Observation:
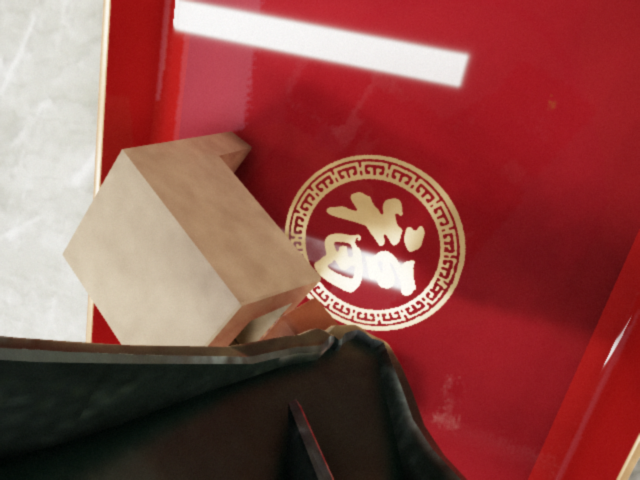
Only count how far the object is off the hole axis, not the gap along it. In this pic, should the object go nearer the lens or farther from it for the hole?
Farther
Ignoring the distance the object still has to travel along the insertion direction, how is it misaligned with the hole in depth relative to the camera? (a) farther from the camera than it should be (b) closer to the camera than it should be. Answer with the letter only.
b
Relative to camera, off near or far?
Near
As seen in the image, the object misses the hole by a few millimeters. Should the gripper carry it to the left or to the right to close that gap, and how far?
To the left, 6 mm
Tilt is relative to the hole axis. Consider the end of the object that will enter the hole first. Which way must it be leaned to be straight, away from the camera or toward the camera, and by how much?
Toward the camera, 3.9°
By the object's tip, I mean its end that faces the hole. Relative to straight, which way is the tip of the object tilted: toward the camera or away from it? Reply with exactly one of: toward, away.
away
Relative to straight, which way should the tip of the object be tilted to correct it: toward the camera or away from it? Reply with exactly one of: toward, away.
toward
